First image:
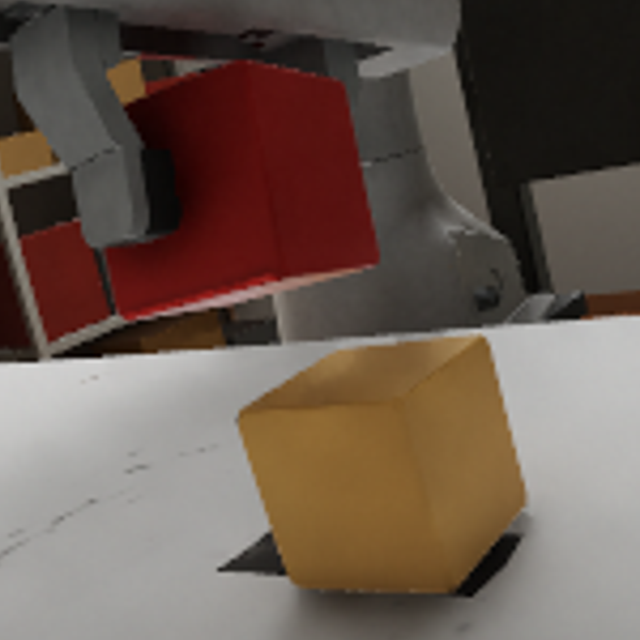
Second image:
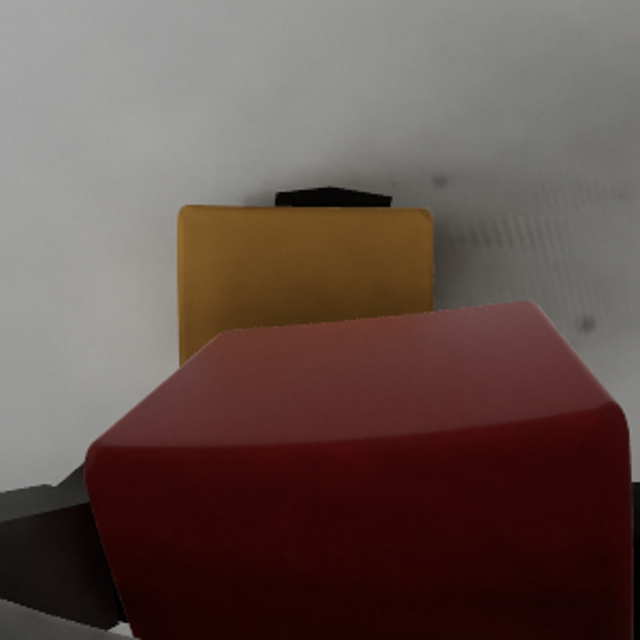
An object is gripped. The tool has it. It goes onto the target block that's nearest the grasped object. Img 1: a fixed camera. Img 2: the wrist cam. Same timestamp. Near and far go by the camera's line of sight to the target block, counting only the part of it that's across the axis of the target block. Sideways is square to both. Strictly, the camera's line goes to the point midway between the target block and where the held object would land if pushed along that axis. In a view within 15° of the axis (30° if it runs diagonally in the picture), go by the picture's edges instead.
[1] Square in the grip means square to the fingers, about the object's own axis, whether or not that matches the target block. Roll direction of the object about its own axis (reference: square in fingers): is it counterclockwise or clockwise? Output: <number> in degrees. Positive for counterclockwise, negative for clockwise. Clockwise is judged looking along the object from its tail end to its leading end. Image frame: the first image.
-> 10
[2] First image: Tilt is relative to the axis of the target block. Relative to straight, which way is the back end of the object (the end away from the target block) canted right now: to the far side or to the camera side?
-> Far side
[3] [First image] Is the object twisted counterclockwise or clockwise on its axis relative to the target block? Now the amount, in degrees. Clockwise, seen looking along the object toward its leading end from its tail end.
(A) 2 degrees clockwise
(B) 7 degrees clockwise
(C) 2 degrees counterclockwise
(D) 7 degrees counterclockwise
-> D
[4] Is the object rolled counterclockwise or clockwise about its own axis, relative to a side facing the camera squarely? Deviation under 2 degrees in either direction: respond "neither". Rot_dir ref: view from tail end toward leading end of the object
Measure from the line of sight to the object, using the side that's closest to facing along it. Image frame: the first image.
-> Clockwise
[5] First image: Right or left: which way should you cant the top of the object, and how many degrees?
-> Left, 2 degrees
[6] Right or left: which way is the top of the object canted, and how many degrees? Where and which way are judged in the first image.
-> Right, 2 degrees
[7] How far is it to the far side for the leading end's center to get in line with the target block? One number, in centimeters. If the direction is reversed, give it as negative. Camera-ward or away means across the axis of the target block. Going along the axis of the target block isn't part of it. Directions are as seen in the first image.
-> 0.01
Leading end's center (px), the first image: (254, 293)
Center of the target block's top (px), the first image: (362, 371)
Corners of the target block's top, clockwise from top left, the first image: (229, 413), (335, 348), (489, 331), (397, 401)
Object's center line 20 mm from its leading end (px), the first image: (236, 208)
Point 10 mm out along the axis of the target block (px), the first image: (351, 331)
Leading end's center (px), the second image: (395, 464)
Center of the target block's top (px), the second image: (306, 337)
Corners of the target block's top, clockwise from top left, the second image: (176, 203), (435, 206), (435, 455), (182, 458)
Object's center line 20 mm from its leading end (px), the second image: (389, 530)
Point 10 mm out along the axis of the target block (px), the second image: (307, 347)
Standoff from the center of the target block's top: 2.48 cm
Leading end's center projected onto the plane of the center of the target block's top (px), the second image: (376, 418)
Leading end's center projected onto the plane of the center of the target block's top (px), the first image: (282, 394)
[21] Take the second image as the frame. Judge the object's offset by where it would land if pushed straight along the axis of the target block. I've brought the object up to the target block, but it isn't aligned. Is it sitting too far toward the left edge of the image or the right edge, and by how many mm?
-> The right edge, 12.5 mm
